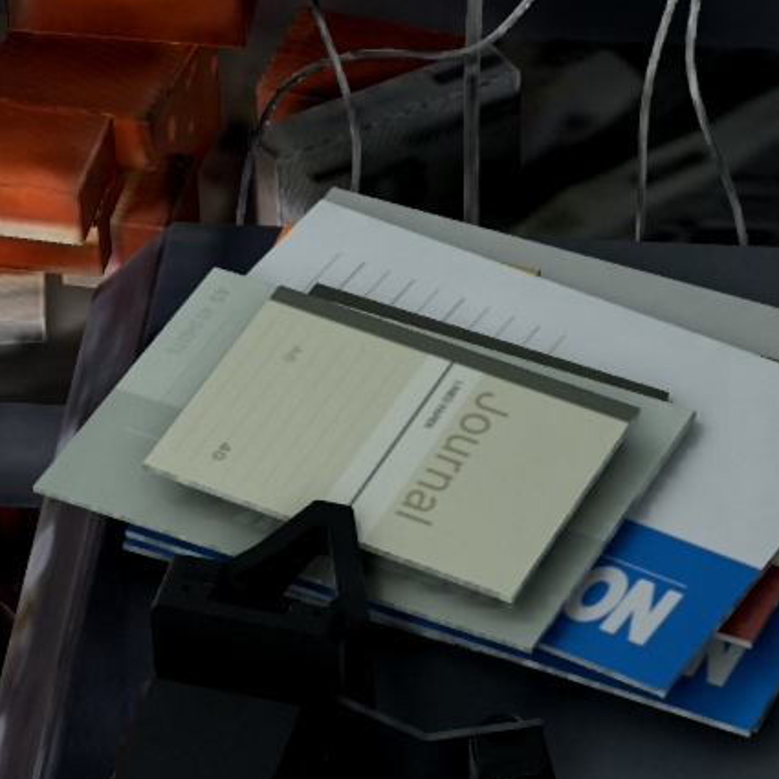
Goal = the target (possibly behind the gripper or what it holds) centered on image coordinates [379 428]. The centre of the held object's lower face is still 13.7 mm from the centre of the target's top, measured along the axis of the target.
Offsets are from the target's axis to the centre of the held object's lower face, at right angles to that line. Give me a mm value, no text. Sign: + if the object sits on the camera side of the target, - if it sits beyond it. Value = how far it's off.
23.7
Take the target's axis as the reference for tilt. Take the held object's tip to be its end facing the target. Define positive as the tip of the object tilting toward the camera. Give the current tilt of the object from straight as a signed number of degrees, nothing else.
-4
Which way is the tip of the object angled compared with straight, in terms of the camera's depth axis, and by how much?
Away from the camera, 4°
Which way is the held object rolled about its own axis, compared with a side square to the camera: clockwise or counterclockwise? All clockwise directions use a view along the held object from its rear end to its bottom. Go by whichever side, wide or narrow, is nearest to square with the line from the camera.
clockwise
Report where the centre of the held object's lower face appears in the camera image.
[392, 441]
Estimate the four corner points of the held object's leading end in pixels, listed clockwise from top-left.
[281, 290], [640, 414], [511, 603], [143, 469]
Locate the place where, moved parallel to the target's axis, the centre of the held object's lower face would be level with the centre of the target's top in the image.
[393, 470]
